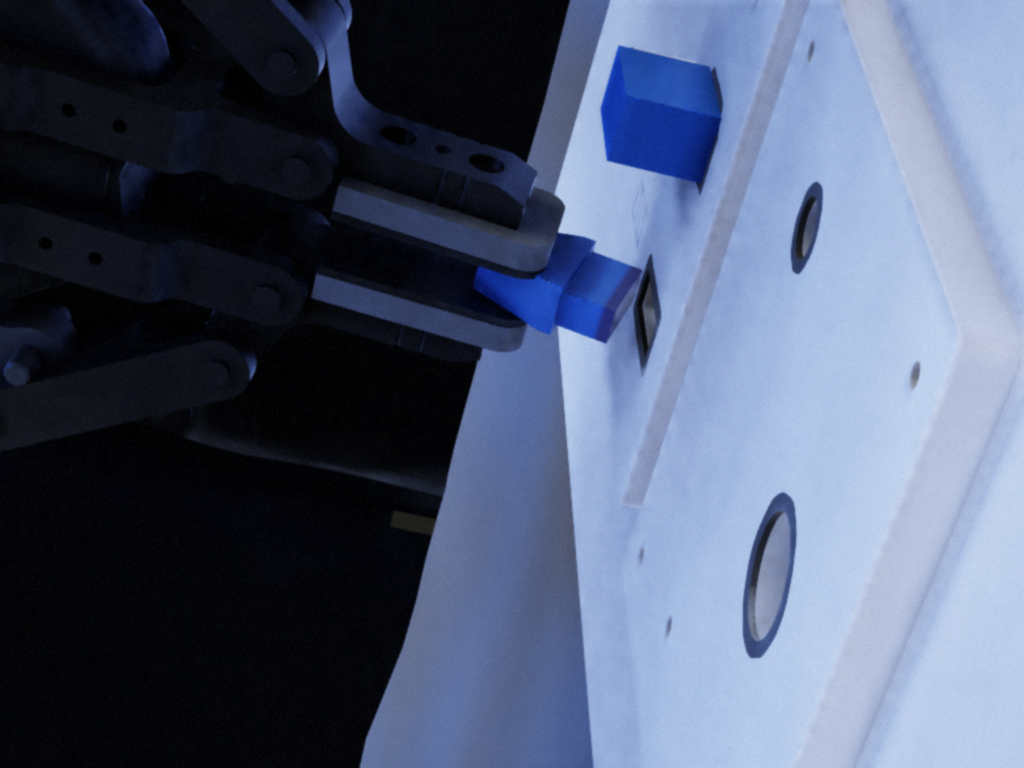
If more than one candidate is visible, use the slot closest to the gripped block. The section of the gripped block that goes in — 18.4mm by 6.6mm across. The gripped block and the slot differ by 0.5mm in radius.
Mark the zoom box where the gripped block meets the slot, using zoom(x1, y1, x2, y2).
zoom(530, 240, 710, 420)
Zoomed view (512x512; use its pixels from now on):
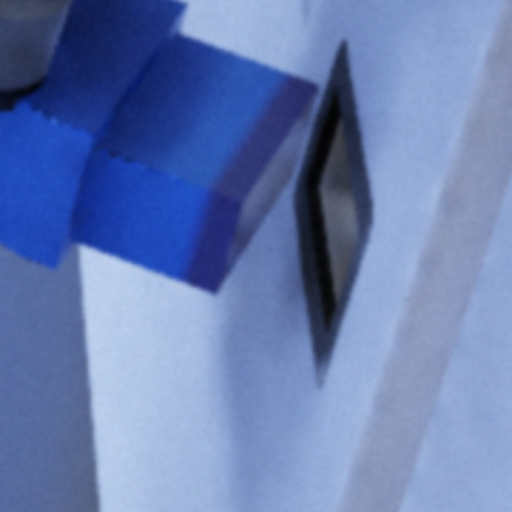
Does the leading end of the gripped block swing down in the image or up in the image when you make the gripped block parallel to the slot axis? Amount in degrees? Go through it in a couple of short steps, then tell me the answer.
Leading end at (269, 188)
10 mm back along its center line: (117, 132)
If it were straight, that would be at (111, 155)
The difference has a component of 24.0 px up in the image
At about 16.33 px/mm, that's 24.0 / 16.33 = 1.5 mm
Its rear end leans asin(1.5 / 10) = 9° that way, so its leading end points down in the image
Final answer: Up, 9°
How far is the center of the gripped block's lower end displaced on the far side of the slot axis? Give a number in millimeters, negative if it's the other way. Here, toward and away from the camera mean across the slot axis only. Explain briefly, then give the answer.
Leading end at (269, 188), slot at (331, 207)
Gap along the axis ≈ 4.6 mm
Pushed straight in, it lands at (341, 203)
Its miss has a component of 9.3 px toward the camera
Scale that way ≈ 3.14 px/mm
Offset = 9.3 / 3.14 = 3.0 mm
Final answer: -3.0
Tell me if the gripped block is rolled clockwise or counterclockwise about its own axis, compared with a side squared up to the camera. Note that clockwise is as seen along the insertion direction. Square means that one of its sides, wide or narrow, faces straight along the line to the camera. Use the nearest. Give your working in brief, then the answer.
Across its leading end, its midline runs from (255, 234) to (283, 142)
Square to the camera, that would run from (250, 239) to (287, 138)
So it's rolled about 28° clockwise
Final answer: Clockwise
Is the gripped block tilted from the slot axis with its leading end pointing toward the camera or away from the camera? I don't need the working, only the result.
Toward
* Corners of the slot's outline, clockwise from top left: (336, 80), (359, 234), (326, 338), (304, 182)
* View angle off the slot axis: 79°
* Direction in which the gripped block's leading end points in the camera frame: [0.93, 0.35, -0.15]
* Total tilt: 19°
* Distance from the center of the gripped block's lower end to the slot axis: 3.0 mm
